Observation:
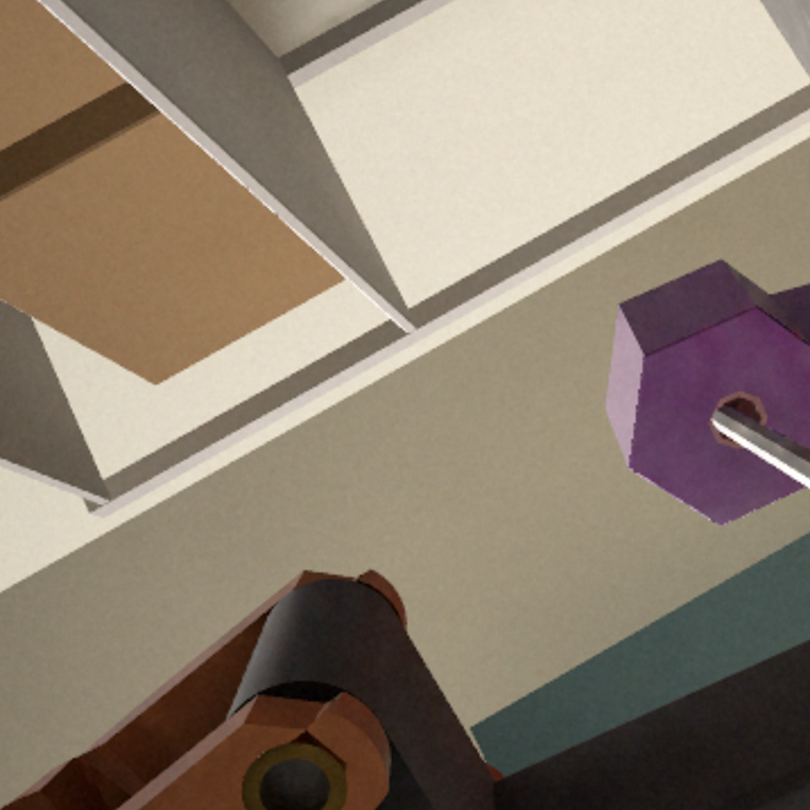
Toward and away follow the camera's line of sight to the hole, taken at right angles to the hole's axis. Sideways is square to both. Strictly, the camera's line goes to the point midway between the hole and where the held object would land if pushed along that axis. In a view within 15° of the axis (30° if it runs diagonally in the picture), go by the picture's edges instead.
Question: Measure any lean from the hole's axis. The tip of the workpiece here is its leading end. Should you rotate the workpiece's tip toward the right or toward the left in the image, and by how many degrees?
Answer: Toward the right, 10.3°
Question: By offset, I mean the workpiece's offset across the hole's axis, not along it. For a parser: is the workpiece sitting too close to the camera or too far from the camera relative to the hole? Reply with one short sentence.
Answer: It is too close to the camera.
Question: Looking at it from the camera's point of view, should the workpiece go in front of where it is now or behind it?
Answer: behind
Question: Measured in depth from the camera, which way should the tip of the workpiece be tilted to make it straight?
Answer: Toward the camera
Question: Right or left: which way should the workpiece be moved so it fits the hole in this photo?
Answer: right
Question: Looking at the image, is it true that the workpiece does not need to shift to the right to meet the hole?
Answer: No
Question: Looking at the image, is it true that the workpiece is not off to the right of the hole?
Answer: Yes
